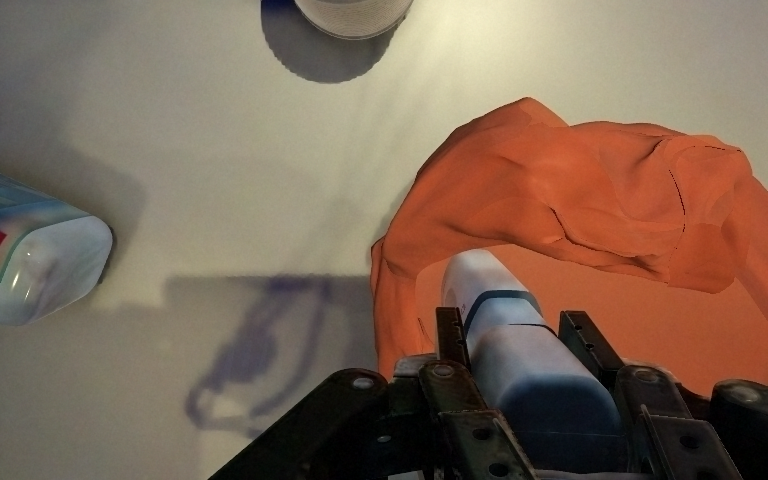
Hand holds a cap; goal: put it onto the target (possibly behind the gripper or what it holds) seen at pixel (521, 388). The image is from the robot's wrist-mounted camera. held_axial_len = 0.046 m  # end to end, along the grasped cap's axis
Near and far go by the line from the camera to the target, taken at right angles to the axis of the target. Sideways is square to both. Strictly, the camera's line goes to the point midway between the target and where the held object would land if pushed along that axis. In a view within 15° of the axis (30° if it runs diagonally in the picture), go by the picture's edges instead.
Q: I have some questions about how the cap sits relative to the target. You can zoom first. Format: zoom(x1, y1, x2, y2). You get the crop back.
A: zoom(380, 210, 650, 480)
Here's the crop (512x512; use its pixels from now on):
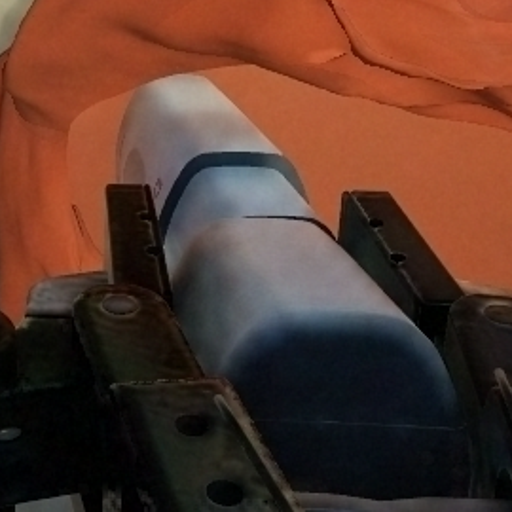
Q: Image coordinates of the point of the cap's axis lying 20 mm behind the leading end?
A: [283, 422]
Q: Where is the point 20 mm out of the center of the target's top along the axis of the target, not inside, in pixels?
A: [303, 404]
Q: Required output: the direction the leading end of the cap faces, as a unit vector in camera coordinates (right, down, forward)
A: [0.05, -0.08, 1.00]
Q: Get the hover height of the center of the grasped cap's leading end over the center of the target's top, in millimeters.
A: 6
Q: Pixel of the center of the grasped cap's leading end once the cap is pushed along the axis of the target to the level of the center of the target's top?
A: [246, 347]
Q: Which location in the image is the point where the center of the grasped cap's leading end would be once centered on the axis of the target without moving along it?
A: [277, 355]
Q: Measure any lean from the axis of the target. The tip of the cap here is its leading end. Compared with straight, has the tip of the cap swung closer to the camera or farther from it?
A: farther
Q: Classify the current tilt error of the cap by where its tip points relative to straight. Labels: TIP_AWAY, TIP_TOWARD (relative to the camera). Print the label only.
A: TIP_AWAY
